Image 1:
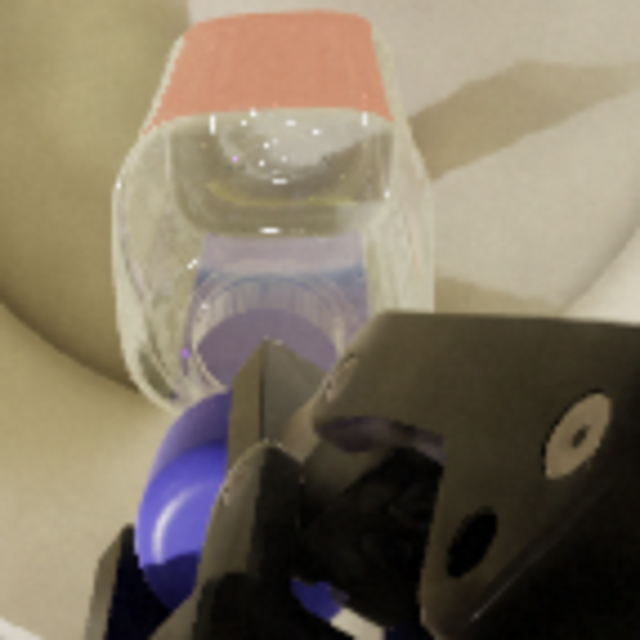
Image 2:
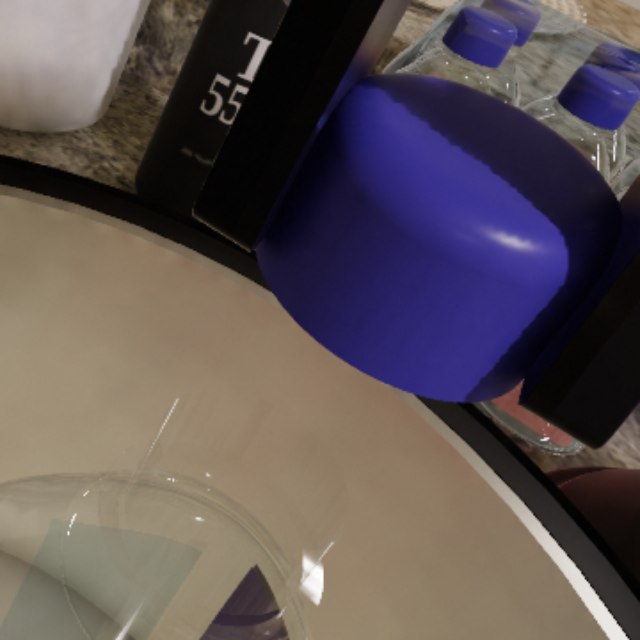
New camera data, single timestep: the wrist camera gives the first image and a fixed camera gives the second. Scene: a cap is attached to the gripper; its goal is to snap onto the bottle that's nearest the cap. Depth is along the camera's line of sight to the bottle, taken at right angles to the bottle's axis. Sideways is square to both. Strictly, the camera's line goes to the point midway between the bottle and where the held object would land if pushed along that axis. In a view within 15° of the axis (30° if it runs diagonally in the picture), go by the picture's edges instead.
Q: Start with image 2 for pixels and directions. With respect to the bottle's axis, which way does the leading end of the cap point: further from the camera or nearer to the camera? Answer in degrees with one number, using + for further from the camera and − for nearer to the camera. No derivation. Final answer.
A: 5
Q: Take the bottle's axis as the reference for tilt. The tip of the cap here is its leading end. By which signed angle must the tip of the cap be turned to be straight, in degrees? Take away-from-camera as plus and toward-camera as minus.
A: -5°
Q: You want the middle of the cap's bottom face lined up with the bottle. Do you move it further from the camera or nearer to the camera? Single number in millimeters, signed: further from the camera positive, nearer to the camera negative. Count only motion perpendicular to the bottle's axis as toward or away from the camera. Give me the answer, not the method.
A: -1.4
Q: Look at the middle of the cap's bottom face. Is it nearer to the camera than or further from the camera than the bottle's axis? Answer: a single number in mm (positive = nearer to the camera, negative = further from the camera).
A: -1.4
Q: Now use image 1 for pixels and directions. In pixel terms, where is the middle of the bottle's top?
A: (265, 381)
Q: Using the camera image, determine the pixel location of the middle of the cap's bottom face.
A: (261, 486)
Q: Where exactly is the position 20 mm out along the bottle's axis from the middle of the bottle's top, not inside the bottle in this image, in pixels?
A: (262, 438)
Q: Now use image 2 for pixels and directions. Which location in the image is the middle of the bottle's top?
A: (255, 464)
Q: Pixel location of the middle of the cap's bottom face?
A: (388, 289)
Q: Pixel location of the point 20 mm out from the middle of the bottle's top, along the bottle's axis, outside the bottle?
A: (327, 352)
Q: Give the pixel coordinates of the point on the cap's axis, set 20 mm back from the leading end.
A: (488, 144)
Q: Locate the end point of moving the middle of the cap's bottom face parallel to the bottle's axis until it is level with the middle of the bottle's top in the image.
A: (271, 466)
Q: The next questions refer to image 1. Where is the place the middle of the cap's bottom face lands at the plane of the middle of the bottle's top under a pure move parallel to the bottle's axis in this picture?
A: (266, 394)
